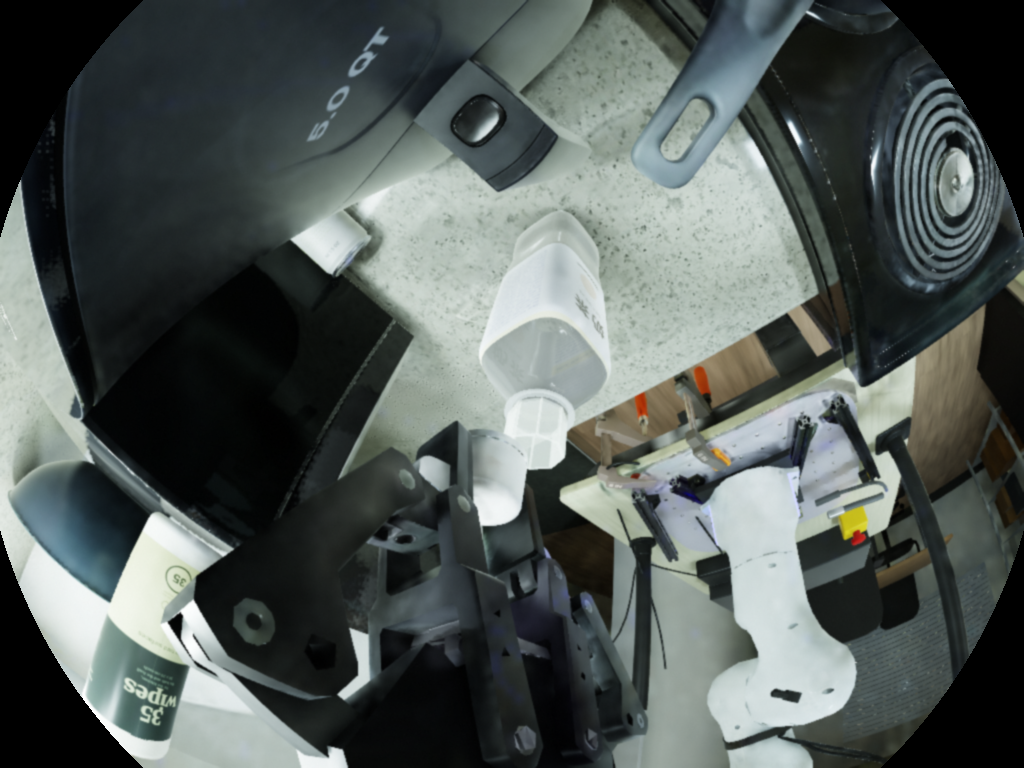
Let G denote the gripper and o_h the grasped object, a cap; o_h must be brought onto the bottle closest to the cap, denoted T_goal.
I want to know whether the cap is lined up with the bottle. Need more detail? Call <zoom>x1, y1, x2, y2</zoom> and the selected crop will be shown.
<zoom>350, 330, 620, 600</zoom>
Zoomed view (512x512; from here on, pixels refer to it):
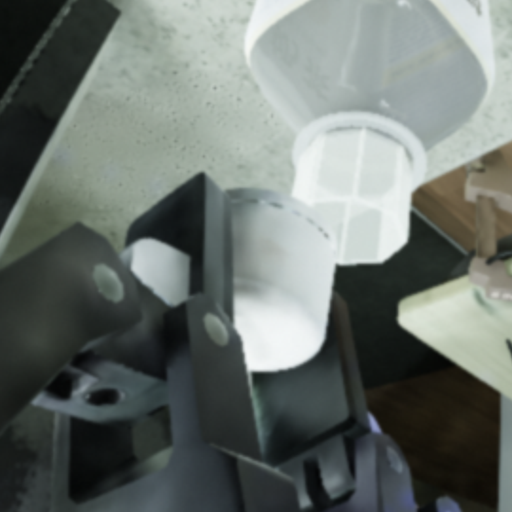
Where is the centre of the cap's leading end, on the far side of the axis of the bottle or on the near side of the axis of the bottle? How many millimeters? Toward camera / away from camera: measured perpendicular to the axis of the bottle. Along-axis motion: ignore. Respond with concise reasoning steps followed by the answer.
Leading end at [261, 239], bottle at [346, 232]
Gap along the axis ≈ 8.7 mm
Pushed straight on, it lands at [269, 206]
Its miss has a component of 11.3 px to the near side
Scale that way ≈ 2.78 px/mm
Offset = 11.3 / 2.78 = 4.1 mm
=> 4.1 mm to the near side
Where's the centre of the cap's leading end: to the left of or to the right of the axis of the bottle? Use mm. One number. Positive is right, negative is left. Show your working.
Leading end at [261, 239], bottle at [346, 232]
Gap along the axis ≈ 8.7 mm
Pushed straight on, it lands at [269, 206]
Its miss has a component of 80.4 px left
Scale that way ≈ 4.71 px/mm
Offset = 80.4 / 4.71 = 17.1 mm
=> -17.1
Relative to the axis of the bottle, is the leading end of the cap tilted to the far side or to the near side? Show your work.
Leading end at [261, 239]
20 mm back along its center line: [241, 322]
If it were straight, that would be at [241, 325]
The difference has a component of 3.1 px to the near side
At about 2.41 px/mm, that's 3.1 / 2.41 = 1.3 mm
Its rear end leans asin(1.3 / 20) = 4° that way, so its leading end points to the far side
=> far side
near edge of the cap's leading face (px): [267, 188]
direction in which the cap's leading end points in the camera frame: [0.15, -0.63, 0.76]
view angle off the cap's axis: 52°
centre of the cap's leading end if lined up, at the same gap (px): [341, 266]
